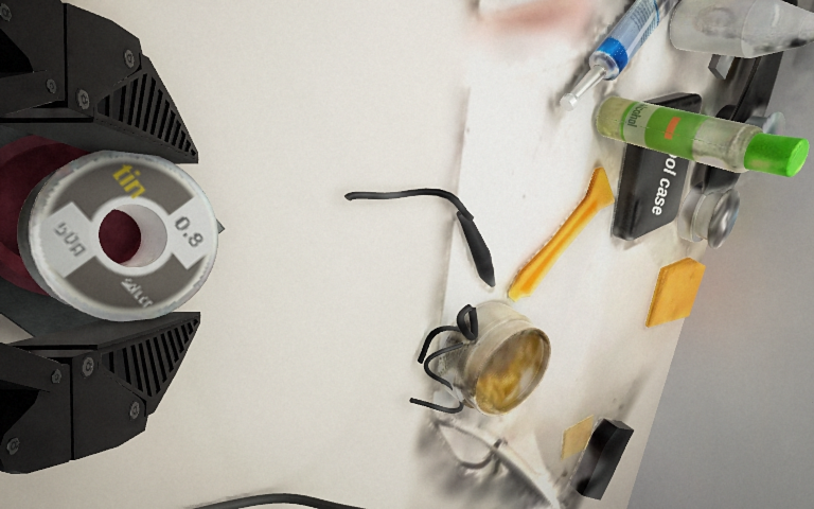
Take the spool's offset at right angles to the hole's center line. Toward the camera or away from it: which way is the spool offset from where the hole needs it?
Away
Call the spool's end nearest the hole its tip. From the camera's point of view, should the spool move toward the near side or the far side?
Toward the near side.
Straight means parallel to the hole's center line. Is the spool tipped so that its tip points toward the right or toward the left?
Its tip points toward the left.
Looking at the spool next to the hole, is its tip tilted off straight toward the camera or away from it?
Its tip is tilted off away from the camera.
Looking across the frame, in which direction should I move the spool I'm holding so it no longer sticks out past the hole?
To the left.
